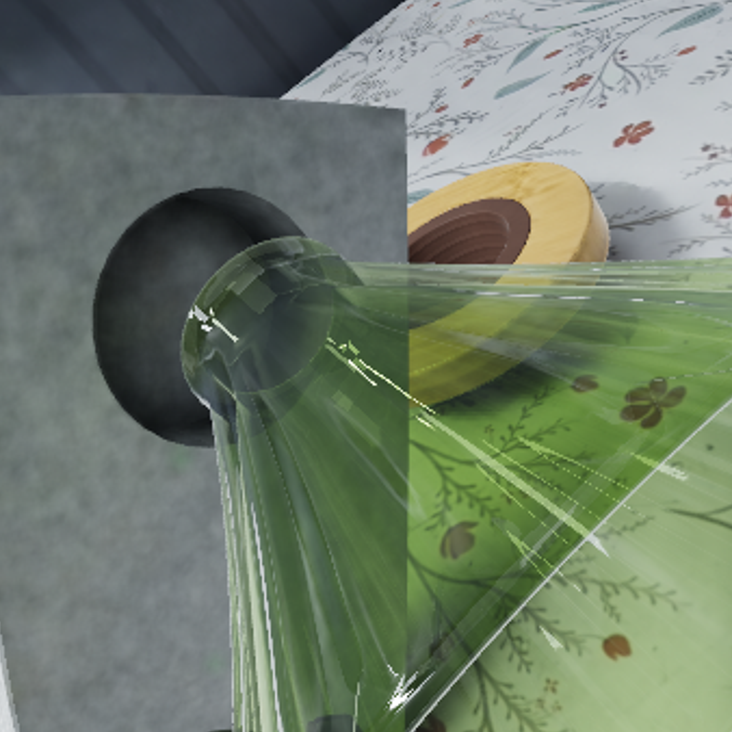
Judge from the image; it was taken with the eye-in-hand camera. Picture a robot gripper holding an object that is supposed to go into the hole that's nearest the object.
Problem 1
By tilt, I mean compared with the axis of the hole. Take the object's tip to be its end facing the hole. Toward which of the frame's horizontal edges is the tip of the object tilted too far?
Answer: Toward the top edge
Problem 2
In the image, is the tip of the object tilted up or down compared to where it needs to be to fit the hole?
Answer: up
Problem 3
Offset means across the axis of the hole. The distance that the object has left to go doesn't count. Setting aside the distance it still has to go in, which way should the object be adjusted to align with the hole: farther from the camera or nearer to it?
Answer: Nearer
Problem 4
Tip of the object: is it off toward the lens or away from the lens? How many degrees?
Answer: Toward the lens, 7°
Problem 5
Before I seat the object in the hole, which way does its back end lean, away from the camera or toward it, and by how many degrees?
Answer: Away from the camera, by 7 degrees.
